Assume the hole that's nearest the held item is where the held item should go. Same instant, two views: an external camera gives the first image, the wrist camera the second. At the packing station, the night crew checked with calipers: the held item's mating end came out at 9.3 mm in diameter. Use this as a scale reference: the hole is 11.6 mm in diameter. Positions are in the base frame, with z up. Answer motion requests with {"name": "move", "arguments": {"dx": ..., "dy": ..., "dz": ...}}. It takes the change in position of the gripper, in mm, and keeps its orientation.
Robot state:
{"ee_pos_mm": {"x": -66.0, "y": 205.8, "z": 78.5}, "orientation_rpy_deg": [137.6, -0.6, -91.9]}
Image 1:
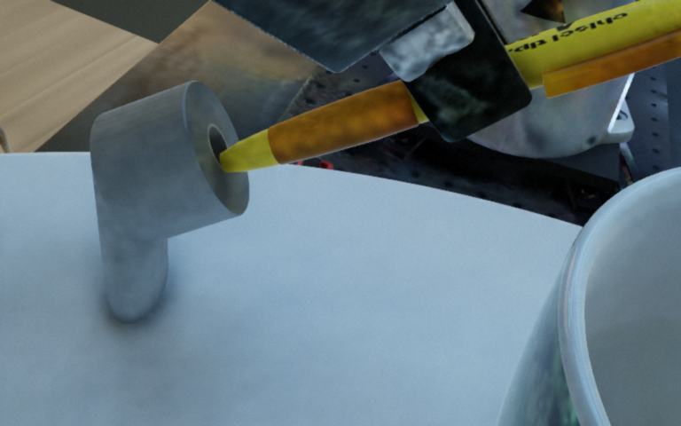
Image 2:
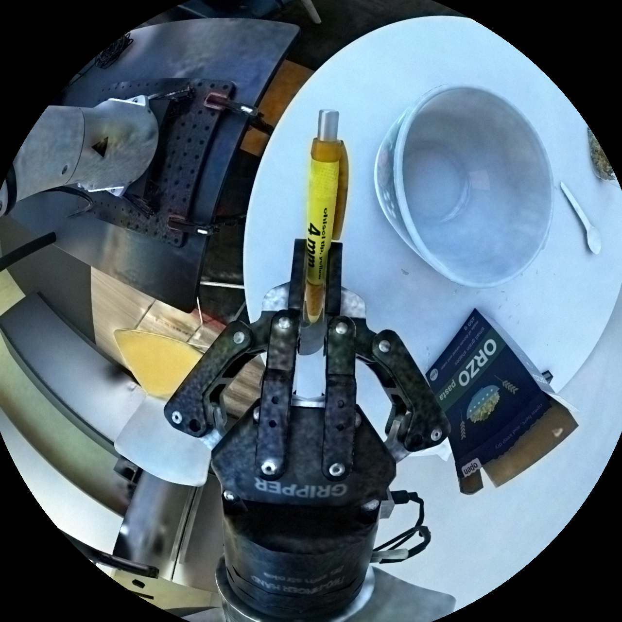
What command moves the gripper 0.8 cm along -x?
{"name": "move", "arguments": {"dx": -8.0, "dy": 0.0, "dz": 0.0}}
